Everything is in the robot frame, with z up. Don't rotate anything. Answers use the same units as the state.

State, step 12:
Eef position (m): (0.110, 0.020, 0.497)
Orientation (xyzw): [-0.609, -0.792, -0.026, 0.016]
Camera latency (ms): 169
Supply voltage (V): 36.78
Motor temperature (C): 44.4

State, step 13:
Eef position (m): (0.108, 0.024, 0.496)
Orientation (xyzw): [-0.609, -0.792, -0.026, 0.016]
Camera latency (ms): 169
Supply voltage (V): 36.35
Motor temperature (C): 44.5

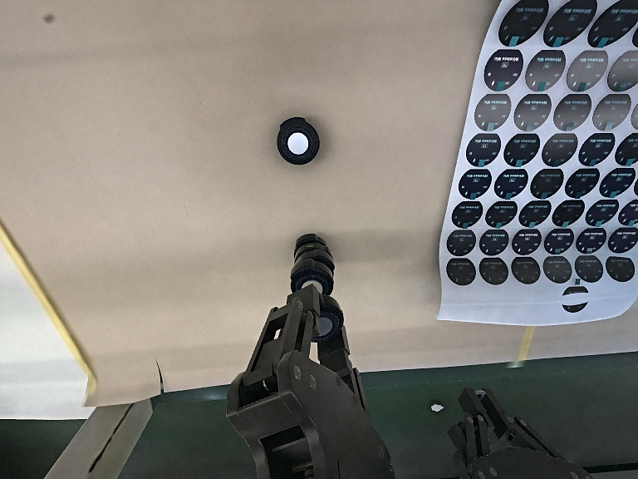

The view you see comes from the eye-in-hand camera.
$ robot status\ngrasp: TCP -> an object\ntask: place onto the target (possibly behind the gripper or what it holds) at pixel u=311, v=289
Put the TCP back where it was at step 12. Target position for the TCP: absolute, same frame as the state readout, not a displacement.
(0.110, 0.020, 0.497)

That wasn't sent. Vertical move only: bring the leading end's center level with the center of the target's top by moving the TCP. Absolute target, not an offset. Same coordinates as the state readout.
(0.108, 0.024, 0.481)
